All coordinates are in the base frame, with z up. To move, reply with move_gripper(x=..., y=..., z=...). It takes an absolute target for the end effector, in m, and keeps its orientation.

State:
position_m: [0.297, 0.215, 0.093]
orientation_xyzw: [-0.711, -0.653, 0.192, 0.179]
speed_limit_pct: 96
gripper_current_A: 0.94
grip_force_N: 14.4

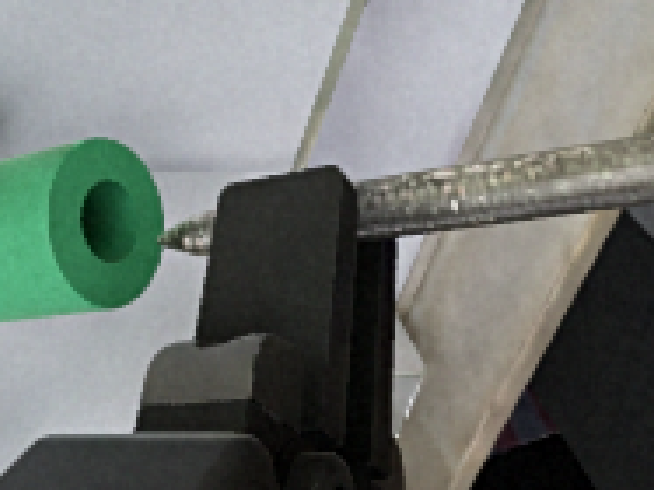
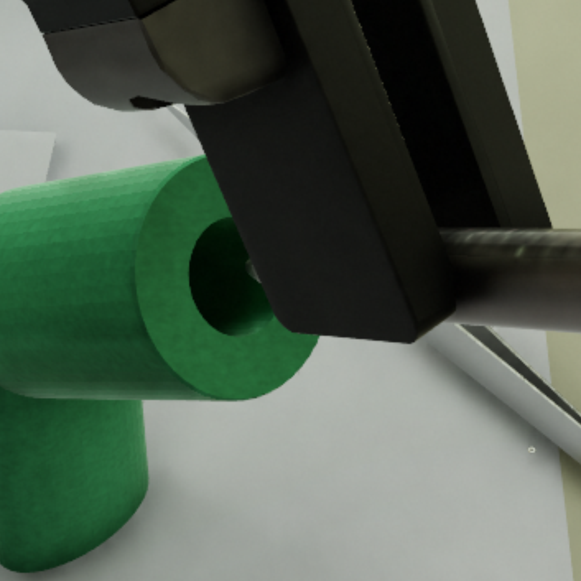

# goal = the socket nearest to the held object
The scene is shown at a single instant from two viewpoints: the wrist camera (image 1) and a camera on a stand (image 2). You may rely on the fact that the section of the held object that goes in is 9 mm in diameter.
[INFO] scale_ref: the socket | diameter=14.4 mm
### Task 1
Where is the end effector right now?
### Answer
[0.297, 0.215, 0.093]
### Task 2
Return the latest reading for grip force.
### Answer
14.4 N
